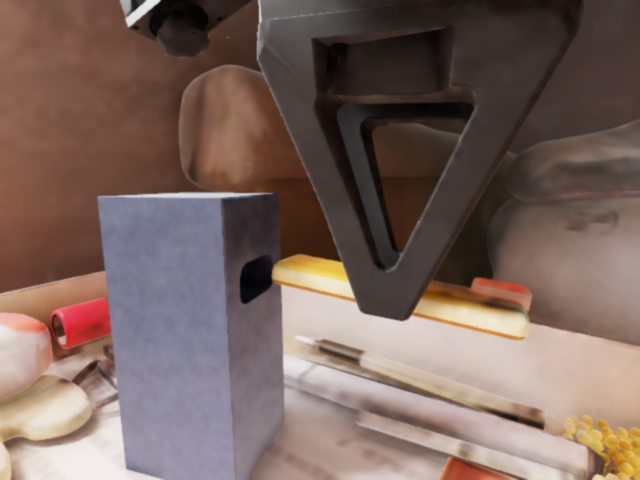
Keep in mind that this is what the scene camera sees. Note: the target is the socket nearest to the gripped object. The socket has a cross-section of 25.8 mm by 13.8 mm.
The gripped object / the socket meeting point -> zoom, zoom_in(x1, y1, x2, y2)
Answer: zoom_in(170, 130, 510, 470)
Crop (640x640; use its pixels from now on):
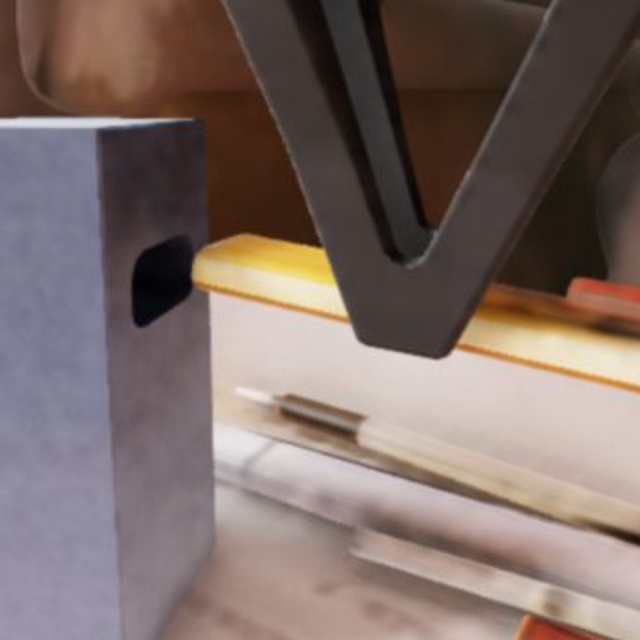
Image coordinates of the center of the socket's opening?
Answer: [165, 277]
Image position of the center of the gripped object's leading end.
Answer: [212, 258]
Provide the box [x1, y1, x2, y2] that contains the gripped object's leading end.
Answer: [187, 235, 234, 284]
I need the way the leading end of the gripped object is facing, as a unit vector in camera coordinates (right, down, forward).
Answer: [-0.93, -0.16, 0.34]
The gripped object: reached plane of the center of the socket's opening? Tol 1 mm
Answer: no
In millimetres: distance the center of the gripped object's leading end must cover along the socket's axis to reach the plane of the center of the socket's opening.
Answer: 8.2 mm
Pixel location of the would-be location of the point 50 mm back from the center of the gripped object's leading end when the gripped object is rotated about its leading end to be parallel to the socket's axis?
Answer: [488, 276]
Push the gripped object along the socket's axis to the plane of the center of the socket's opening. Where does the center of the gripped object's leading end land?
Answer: [172, 255]
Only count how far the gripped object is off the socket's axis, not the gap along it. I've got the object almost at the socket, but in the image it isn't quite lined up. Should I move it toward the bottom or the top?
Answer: bottom
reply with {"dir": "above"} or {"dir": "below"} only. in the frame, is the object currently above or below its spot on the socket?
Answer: {"dir": "above"}
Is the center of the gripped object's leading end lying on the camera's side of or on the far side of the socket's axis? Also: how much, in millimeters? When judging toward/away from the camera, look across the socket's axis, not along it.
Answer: far side, 2.4 mm
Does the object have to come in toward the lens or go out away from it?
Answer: in
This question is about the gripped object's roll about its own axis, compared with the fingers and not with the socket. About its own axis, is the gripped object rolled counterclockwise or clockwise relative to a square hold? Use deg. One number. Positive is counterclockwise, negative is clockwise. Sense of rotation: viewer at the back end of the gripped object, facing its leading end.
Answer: -1.5
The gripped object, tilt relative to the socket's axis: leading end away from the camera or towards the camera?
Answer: away
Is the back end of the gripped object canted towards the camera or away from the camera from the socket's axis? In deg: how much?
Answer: towards, 2.5°
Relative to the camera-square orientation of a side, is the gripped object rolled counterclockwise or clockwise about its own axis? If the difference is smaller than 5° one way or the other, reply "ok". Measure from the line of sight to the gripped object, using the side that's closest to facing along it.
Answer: counterclockwise
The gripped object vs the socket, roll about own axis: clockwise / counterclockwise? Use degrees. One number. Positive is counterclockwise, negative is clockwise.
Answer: -1.7
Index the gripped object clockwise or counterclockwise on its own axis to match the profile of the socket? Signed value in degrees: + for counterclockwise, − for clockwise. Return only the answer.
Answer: 1.7
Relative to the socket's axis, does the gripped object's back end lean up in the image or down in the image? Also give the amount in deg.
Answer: down, 7.4°
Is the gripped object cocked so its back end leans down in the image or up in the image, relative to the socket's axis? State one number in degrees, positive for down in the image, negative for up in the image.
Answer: 7.4
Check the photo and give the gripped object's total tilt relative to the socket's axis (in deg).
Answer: 7.8°
